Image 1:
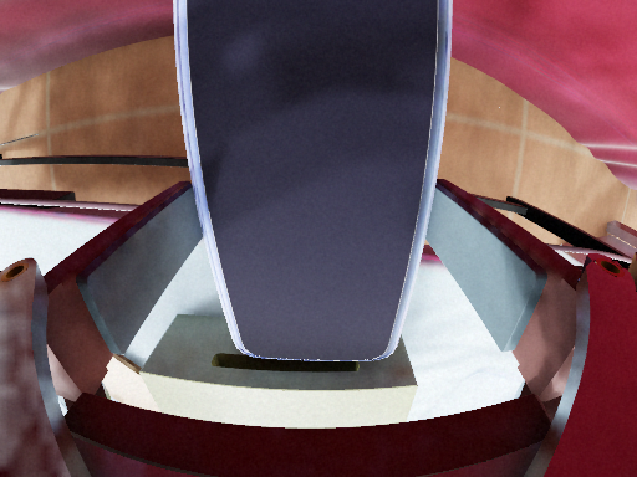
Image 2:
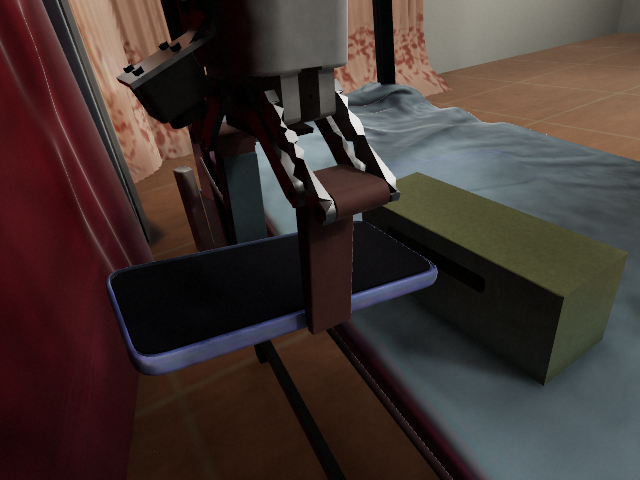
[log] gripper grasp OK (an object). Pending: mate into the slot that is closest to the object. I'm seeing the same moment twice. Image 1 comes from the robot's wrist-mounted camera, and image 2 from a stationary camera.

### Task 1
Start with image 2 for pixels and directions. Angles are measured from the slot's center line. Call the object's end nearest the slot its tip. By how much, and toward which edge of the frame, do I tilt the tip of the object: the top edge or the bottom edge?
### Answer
8° toward the top edge
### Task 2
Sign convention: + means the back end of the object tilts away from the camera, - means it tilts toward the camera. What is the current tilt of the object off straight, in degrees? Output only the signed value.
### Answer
-6
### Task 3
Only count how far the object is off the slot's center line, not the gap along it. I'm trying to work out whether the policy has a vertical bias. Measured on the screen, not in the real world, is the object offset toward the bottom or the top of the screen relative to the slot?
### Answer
Top
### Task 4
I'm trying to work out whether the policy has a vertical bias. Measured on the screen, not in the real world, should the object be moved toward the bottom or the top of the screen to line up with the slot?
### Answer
Bottom
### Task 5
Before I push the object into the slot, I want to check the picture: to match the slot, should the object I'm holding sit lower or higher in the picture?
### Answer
lower
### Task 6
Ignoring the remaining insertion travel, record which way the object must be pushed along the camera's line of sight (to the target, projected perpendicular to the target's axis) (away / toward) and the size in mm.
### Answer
Toward, 10.7 mm
